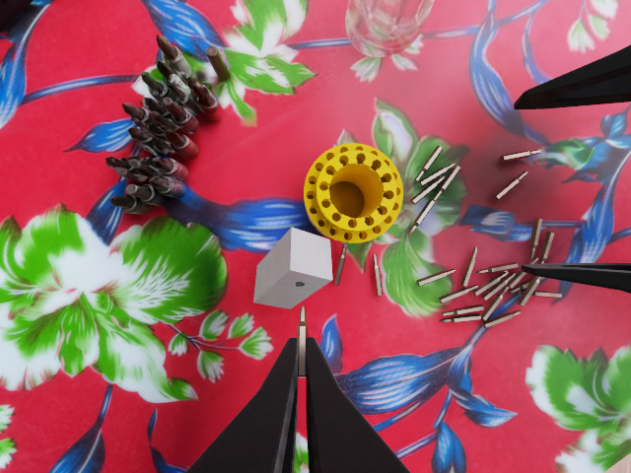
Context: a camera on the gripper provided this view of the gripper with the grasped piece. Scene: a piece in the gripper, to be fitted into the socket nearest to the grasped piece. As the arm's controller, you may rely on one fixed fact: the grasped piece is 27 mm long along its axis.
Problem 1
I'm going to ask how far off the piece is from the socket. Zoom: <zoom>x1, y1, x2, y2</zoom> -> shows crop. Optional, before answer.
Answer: <zoom>260, 250, 410, 400</zoom>
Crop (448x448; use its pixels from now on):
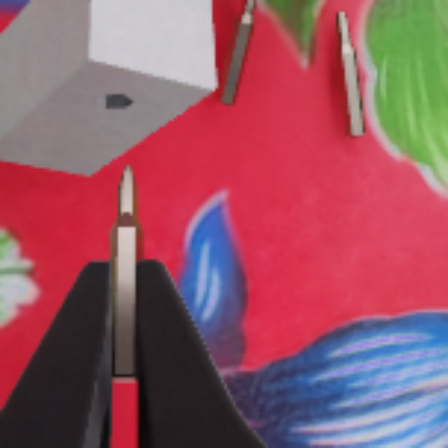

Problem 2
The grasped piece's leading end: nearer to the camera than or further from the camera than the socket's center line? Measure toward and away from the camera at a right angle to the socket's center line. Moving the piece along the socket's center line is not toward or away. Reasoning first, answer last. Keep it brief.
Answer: Leading end at (127, 166), socket at (114, 101)
Gap along the axis ≈ 11.6 mm
Pushed straight in, it lands at (128, 90)
Its miss has a component of 11.4 px nearer to the camera
Scale that way ≈ 2.86 px/mm
Offset = 11.4 / 2.86 = 4.0 mm
Answer: nearer

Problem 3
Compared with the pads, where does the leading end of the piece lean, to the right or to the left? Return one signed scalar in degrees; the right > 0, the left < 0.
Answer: 1

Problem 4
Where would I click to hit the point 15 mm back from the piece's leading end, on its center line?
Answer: (126, 277)

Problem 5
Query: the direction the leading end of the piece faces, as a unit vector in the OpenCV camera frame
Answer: [-0.01, -0.84, 0.55]

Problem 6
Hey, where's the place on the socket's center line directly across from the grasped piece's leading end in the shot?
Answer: (114, 176)
